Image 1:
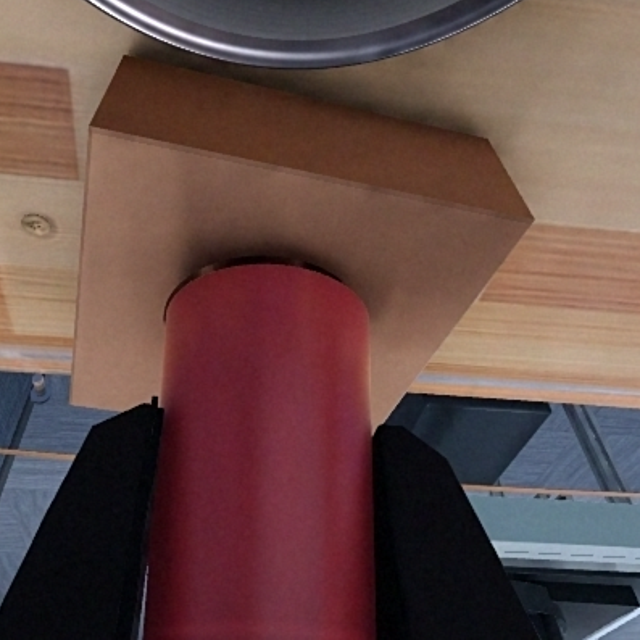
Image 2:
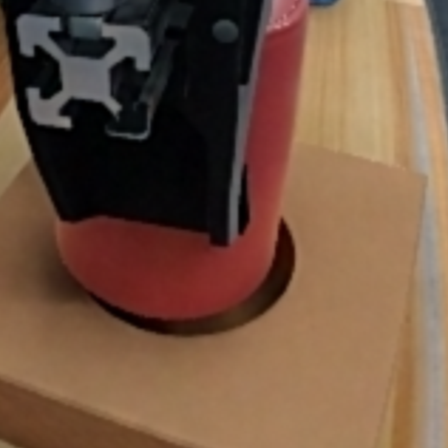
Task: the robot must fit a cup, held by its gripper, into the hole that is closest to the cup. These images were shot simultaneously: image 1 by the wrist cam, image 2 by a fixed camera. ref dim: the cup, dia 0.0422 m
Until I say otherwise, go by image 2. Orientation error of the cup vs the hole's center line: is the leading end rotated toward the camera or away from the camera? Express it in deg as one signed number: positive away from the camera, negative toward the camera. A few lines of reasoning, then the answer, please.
If it were straight, the cup would be seen about 45° from end-on
It's seen about 43° from end-on
Its tail end leans 45 - 43 = 2° toward the camera, so its leading end points away from the camera
So: +2
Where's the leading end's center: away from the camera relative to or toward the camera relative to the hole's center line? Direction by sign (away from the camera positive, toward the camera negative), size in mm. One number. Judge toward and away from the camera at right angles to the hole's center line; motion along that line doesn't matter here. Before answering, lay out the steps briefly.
Image 2: leading end at [166, 230], hole at [185, 246]
Image 1: leading end at [267, 325], hole at [262, 325]
Let g be the gap along the axis, d the offset away from image 2's camera, and s the offset to the right in image 2
s ≈ -3.6 mm
In image 2 it looks 3.0 mm out along the axis: 0.69 g + 0.73 d + 0.01 s = 3.0
In image 1 it looks 1.0 mm across the axis (right is positive): 0.99 d + 0.1 s = 1.0
Solving: g = 2.9 mm, d = 1.4 mm
So: +1.4
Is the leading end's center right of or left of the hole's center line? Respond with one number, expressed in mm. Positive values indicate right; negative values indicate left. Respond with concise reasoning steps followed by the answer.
Leading end at [166, 230], hole at [185, 246]
Gap along the axis ≈ 3.0 mm
Pushed straight in, it lands at [166, 240]
Its miss has a component of 18.7 px left
Scale that way ≈ 5.15 px/mm
Offset = 18.7 / 5.15 = 3.6 mm
So: -3.6
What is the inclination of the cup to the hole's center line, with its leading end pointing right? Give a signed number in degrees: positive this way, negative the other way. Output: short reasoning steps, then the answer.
Leading end at [166, 230]
10 mm back along its center line: [171, 192]
If it were straight, that would be at [166, 191]
The difference has a component of 5.4 px right
At about 5.52 px/mm, that's 5.4 / 5.52 = 1.0 mm
Its tail end leans asin(1.0 / 10) = 6° that way, so its leading end points left
So: -6
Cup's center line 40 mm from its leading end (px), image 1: [261, 553]
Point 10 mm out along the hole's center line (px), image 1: [262, 365]
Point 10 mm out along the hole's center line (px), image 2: [186, 208]
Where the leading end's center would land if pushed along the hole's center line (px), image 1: [267, 314]
